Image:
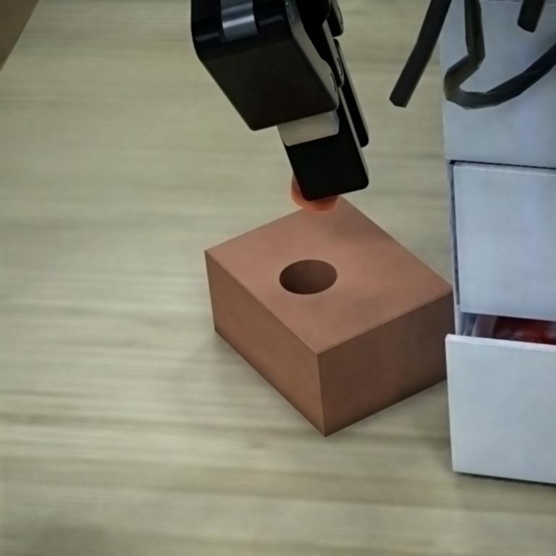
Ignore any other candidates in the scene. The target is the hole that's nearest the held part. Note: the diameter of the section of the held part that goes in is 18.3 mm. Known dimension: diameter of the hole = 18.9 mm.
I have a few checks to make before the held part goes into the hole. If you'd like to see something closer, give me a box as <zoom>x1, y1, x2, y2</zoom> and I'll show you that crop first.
<zoom>240, 100, 430, 290</zoom>
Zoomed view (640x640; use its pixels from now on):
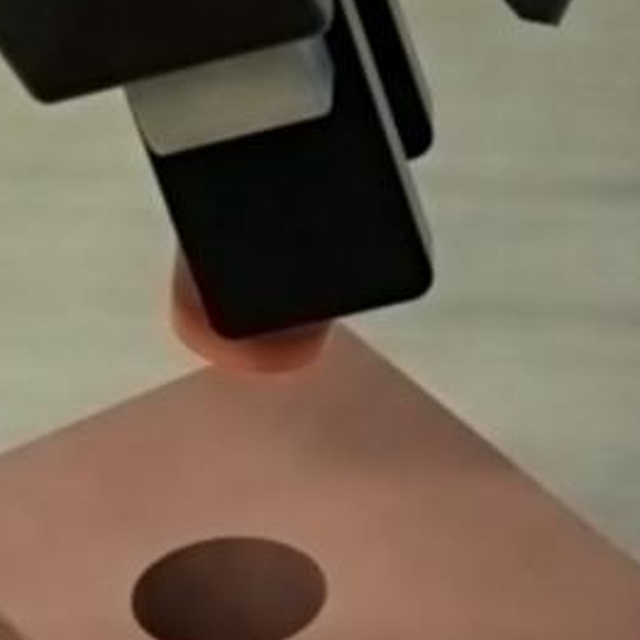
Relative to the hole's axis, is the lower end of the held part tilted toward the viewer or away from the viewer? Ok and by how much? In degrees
away, 1 degree
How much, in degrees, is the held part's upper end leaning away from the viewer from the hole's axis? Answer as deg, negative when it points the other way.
-1
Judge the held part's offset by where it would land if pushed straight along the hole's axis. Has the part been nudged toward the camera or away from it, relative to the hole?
Away from it
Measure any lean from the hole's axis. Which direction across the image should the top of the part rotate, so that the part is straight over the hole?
Left
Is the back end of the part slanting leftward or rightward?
It slants rightward.
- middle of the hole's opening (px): (229, 594)
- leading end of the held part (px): (247, 327)
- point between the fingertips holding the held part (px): (330, 217)
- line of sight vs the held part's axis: 56 degrees
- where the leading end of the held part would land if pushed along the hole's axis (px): (267, 530)
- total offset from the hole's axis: 10.9 mm
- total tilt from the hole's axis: 15 degrees
